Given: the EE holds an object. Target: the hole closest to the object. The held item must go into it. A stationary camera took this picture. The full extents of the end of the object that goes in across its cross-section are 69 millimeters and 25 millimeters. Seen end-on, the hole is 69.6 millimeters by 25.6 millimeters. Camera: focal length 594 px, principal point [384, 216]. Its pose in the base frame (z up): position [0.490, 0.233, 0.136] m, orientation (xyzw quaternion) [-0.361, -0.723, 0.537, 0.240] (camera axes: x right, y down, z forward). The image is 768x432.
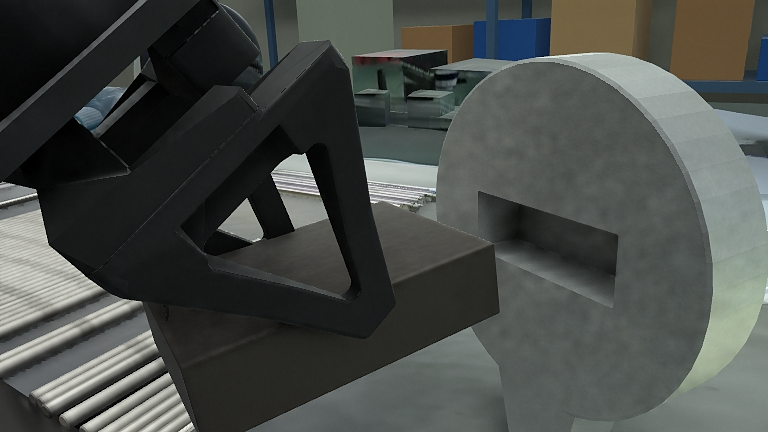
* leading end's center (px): [435, 250]
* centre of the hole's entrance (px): [537, 242]
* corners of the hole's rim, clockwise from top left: [478, 190], [618, 234], [613, 308], [478, 248]
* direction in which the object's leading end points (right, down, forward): [0.85, -0.28, 0.44]
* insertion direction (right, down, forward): [0.86, -0.19, 0.47]
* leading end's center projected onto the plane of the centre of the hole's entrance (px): [506, 231]
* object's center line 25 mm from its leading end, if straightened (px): [376, 265]
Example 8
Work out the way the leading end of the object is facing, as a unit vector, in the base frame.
[-0.93, 0.35, 0.10]
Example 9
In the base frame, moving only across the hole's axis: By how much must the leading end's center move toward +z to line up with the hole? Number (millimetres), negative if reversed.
0.5
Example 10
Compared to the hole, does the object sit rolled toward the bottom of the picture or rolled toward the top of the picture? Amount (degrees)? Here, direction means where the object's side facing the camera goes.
1° up
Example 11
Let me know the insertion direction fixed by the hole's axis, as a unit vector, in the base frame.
[-0.93, 0.36, 0.00]
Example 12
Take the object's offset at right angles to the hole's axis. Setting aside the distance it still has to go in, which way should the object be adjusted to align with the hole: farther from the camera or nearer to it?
Nearer
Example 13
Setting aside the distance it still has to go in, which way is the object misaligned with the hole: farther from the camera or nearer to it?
Farther
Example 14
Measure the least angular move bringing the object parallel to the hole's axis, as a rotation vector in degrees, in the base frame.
[-2, -5, -1]
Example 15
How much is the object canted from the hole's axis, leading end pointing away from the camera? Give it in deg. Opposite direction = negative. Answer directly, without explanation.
-2
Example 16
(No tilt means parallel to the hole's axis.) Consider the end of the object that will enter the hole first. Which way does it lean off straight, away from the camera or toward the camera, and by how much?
Toward the camera, 2°
